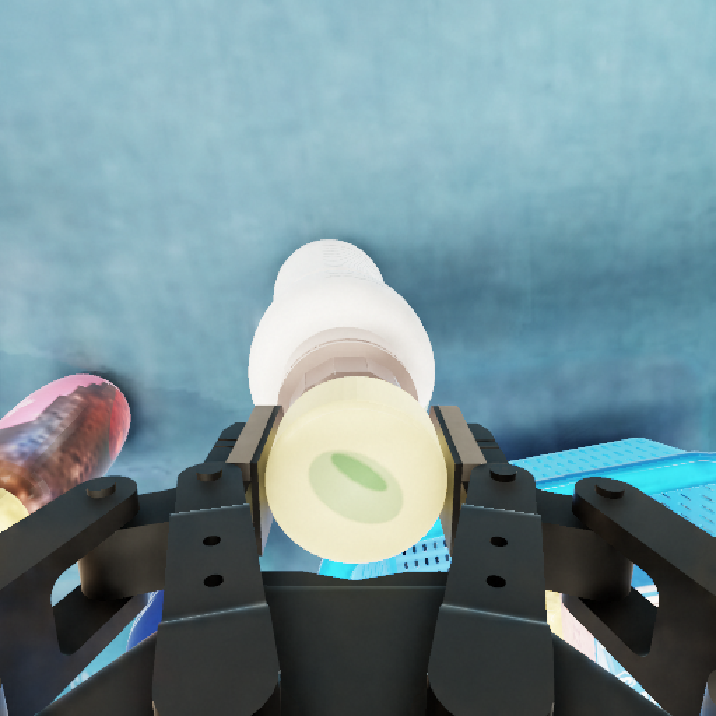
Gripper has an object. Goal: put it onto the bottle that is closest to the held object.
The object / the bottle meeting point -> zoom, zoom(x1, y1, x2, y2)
zoom(200, 280, 490, 570)
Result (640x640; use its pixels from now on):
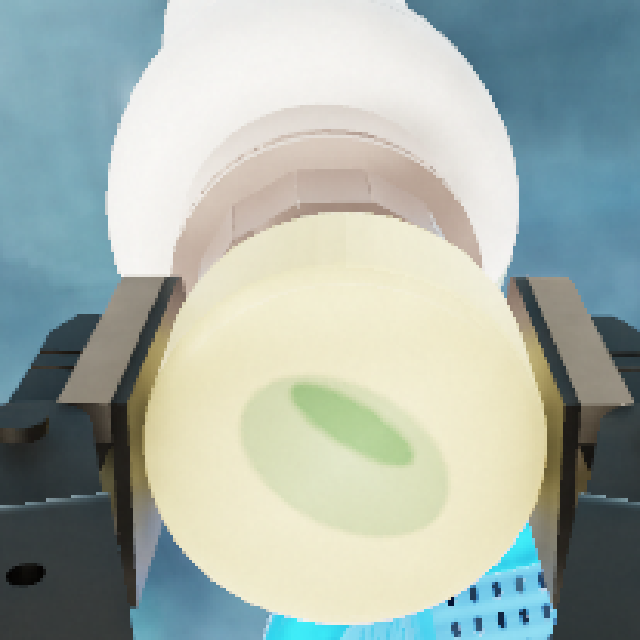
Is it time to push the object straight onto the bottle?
No. Tilt the object's back end 4° to the right, pivoting on its leading end. Then push it straight on.
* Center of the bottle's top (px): (336, 333)
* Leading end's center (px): (345, 377)
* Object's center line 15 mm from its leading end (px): (345, 443)
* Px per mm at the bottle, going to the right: 8.2
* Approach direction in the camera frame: [-0.08, -0.28, 0.96]
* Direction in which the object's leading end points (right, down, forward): [0.00, -0.29, 0.96]
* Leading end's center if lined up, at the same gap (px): (343, 378)
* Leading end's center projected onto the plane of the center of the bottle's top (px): (338, 333)
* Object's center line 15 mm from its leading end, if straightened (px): (356, 441)
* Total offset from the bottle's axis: 0.2 mm
